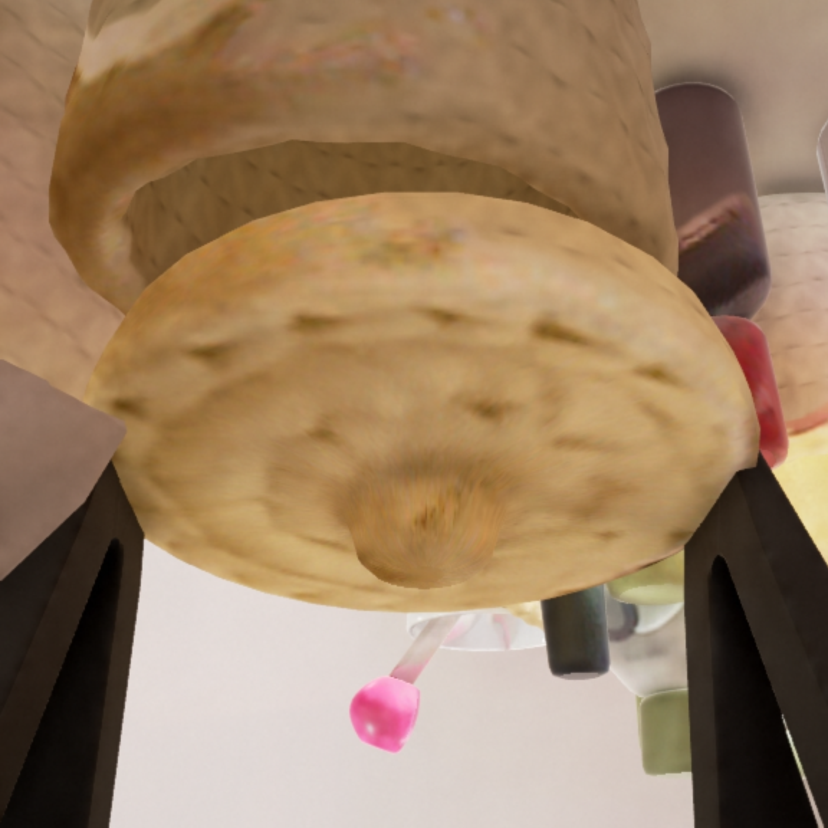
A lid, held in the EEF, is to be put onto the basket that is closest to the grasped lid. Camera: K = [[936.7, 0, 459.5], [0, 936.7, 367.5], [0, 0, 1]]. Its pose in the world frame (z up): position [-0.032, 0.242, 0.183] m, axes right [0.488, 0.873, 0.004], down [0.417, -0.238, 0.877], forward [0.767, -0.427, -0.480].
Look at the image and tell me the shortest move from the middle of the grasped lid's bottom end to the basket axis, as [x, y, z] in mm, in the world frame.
[-3.1, -5.1, 0.0]
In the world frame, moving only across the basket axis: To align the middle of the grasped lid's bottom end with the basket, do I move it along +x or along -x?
-x
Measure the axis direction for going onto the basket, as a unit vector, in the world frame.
[0.00, 0.00, -1.00]
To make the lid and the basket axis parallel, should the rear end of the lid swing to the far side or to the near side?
far side
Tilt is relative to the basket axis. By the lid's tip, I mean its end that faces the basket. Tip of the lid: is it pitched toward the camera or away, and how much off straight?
Away, 6°
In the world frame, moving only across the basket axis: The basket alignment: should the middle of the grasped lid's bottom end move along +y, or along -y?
-y
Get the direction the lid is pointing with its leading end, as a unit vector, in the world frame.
[0.09, -0.06, -0.99]
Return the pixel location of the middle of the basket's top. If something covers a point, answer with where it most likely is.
(381, 298)
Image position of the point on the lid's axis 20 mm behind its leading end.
(424, 540)
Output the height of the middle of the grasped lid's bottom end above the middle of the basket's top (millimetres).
14 mm
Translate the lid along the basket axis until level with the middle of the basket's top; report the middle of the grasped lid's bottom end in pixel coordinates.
(426, 299)
